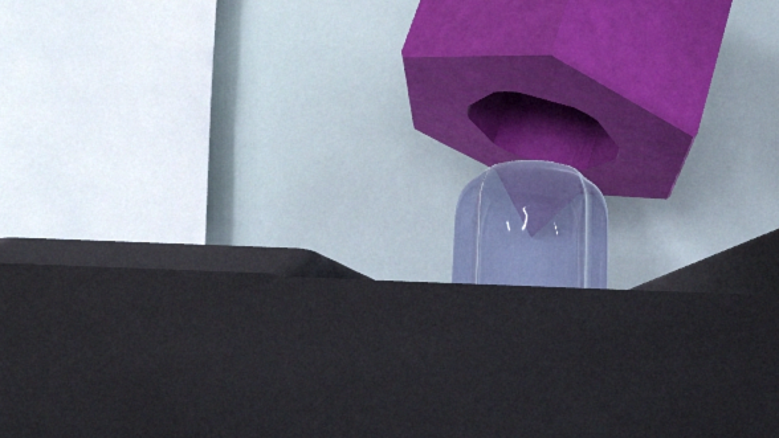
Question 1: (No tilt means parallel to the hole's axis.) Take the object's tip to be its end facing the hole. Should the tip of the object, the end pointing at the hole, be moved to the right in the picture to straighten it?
Yes
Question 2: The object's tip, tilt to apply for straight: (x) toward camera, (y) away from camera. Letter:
x
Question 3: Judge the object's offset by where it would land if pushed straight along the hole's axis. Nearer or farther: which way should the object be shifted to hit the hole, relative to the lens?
Farther
